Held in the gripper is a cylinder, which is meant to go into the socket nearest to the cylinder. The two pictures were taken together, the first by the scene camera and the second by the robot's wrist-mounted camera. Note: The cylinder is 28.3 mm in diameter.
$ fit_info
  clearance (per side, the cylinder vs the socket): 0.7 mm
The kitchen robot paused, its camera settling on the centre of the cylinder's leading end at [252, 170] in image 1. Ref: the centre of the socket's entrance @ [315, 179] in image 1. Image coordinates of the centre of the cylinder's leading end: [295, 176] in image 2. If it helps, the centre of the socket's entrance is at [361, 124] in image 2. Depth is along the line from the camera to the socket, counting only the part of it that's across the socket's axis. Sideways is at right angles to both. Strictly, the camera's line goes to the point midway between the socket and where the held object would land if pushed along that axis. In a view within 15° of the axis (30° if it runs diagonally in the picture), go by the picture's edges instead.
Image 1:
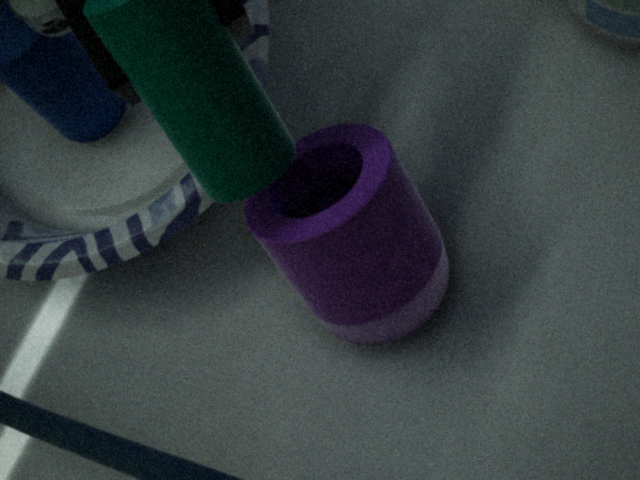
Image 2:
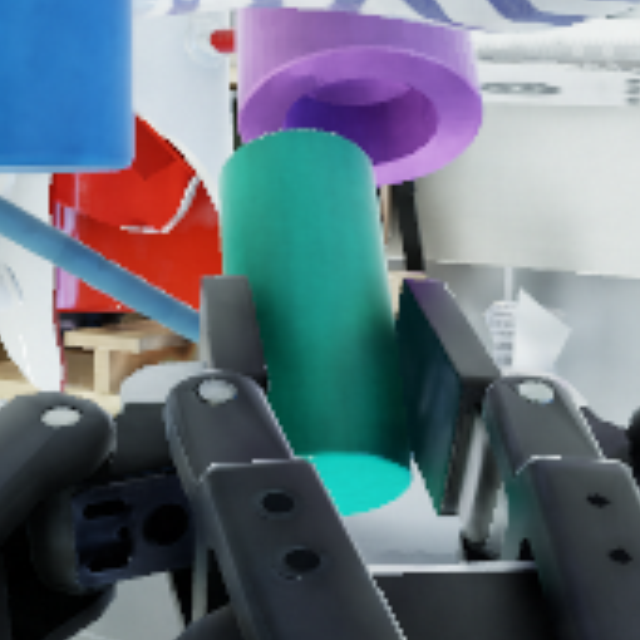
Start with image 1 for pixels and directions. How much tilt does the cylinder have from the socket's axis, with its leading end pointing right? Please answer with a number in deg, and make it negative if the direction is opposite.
-2

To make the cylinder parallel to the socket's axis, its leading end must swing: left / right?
right

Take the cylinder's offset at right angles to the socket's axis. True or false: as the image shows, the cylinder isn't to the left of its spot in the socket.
False

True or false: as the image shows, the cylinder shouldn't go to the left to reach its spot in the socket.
True

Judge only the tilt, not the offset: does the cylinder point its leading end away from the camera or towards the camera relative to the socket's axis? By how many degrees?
towards, 6 deg
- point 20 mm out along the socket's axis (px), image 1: [282, 128]
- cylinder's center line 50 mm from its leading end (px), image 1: [154, 16]
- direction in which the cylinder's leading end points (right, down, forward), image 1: [0.45, 0.72, 0.52]
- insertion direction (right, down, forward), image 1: [0.45, 0.65, 0.61]
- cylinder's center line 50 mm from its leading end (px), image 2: [318, 428]
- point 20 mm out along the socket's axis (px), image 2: [368, 215]
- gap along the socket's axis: 13.2 mm
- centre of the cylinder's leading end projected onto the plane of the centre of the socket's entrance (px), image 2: [292, 117]
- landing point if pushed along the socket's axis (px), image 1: [275, 202]

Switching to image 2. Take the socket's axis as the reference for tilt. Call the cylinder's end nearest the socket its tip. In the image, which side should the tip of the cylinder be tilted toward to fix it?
Right
